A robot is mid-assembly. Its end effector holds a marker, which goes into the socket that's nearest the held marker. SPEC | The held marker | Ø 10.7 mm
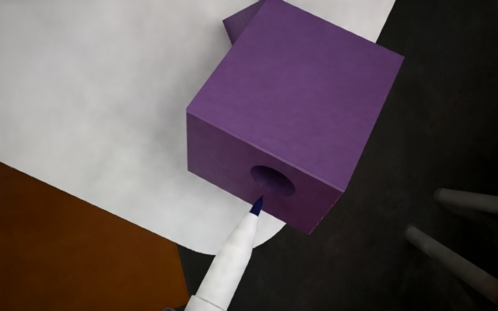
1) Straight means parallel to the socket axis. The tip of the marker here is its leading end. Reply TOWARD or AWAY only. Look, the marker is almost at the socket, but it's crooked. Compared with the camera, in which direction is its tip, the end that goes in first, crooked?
TOWARD

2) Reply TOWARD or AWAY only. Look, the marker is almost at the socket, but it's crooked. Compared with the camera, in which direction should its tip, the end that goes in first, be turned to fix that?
AWAY

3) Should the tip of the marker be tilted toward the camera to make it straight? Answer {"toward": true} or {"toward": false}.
{"toward": false}

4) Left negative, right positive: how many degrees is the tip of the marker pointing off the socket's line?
-3°

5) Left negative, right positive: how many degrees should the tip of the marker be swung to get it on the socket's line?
3°

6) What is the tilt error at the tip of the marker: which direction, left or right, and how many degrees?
Left, 3°

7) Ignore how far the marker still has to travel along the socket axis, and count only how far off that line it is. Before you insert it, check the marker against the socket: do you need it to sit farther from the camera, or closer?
Closer

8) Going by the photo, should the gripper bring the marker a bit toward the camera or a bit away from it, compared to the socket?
A bit toward the camera, 2.8 mm.
